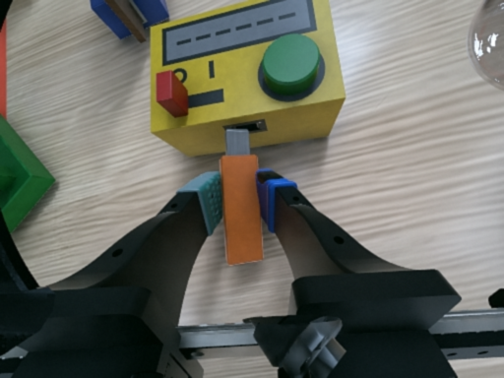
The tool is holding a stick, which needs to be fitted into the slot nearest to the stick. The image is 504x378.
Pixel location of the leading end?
(236, 130)

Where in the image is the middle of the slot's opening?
(245, 128)

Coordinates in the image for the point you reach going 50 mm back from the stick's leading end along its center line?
(242, 221)

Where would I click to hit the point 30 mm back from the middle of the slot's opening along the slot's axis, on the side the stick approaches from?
(250, 178)

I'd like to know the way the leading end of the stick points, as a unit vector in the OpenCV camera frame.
[-0.06, -1.00, -0.05]

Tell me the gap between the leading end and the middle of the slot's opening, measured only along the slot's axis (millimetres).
4.6 mm

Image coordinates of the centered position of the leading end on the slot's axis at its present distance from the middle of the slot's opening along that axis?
(246, 135)

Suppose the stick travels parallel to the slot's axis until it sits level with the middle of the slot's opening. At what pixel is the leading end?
(235, 122)

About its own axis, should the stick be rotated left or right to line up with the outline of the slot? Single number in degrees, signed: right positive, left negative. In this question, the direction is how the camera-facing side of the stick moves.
-23

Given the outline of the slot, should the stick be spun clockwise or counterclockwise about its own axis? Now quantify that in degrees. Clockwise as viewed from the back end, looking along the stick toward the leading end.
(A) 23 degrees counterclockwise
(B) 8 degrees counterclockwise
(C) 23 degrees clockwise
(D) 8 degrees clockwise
A

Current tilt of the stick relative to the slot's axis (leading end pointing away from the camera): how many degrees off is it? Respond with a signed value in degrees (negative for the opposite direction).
-13

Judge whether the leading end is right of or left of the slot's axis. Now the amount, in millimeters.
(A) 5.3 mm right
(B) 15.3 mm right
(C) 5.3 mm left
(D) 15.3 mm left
C

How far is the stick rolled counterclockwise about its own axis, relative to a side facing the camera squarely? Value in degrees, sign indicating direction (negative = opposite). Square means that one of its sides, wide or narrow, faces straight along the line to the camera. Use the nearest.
-10

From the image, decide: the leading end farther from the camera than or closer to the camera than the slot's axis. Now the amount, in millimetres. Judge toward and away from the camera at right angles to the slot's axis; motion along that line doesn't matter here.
closer, 8.3 mm

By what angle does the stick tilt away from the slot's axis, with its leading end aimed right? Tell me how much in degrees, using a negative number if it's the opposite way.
1
